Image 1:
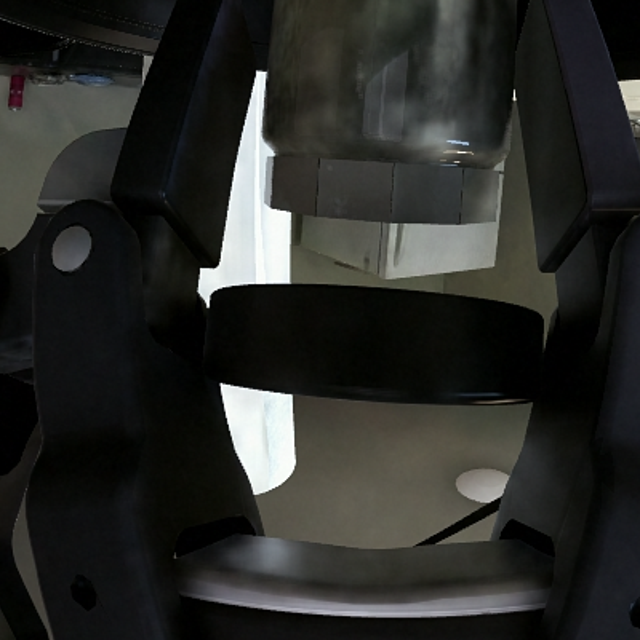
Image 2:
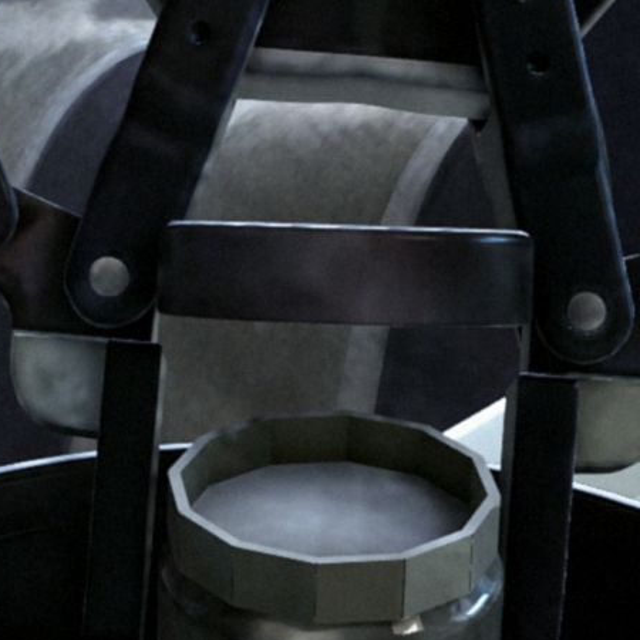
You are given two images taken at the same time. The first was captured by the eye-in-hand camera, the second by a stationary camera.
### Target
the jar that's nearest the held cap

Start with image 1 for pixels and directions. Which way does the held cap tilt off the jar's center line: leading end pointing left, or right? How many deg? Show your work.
Leading end at (376, 315)
10 mm back along its center line: (371, 388)
If it were straight, that would be at (372, 382)
The difference has a component of 0.6 px left
At about 7.34 px/mm, that's 0.6 / 7.34 = 0.1 mm
Its rear end leans asin(0.1 / 10) = 1° that way, so its leading end points right
Answer: 1 deg right
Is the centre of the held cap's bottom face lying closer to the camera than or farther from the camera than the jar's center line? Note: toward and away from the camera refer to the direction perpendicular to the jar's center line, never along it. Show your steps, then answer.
Image 1: leading end at (376, 315), jar at (381, 210)
Image 2: leading end at (343, 319), jar at (333, 483)
Let g be the gap along the axis, d the offset away from image 1's camera, and s the offset to the right in image 1
s ≈ 0.3 mm
In image 1 it looks 14.3 mm out along the axis: 1.0 g - 0.08 d = 14.3
In image 2 it looks 19.6 mm out along the axis: 0.89 g - 0.46 d - 0.01 s = 19.6
Solving: g = 12.9 mm, d = -17.7 mm
Answer: Closer
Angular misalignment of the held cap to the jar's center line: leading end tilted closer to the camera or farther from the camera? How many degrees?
23 deg farther
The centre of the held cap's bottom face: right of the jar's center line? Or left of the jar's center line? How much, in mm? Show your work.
Leading end at (376, 315), jar at (381, 210)
Gap along the axis ≈ 12.9 mm
Pushed straight on, it lands at (382, 221)
Its miss has a component of 2.2 px right
Scale that way ≈ 6.73 px/mm
Offset = 2.2 / 6.73 = 0.3 mm
Answer: 0.3 mm right
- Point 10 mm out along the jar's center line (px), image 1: (377, 269)
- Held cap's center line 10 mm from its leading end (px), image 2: (346, 235)
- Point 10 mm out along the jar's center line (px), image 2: (335, 406)
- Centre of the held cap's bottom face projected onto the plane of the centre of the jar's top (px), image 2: (340, 415)
